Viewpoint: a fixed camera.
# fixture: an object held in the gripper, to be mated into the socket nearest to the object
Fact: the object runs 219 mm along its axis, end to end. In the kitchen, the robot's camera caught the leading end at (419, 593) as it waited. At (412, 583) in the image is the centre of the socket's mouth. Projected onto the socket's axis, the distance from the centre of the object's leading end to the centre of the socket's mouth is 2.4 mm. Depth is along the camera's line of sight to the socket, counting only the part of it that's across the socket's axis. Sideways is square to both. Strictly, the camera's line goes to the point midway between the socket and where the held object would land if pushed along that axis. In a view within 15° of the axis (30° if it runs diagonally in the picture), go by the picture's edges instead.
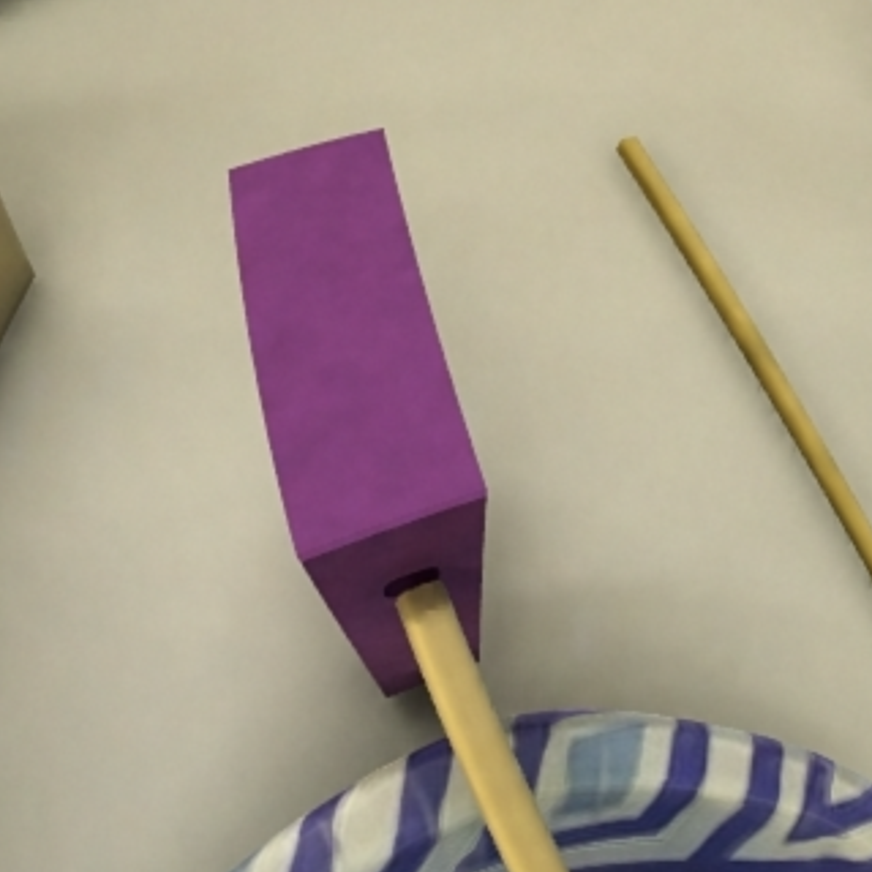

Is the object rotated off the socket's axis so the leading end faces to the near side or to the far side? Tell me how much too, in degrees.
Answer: far side, 2°

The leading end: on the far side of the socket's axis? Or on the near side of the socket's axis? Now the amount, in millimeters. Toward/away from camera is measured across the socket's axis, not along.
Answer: near side, 3.8 mm

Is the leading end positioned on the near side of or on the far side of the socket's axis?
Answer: near side

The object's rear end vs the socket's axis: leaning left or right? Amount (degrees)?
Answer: right, 2°

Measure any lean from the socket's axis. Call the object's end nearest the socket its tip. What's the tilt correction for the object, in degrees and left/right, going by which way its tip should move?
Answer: 2° right
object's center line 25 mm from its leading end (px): (520, 833)
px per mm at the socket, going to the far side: 2.9
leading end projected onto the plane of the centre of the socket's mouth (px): (412, 570)
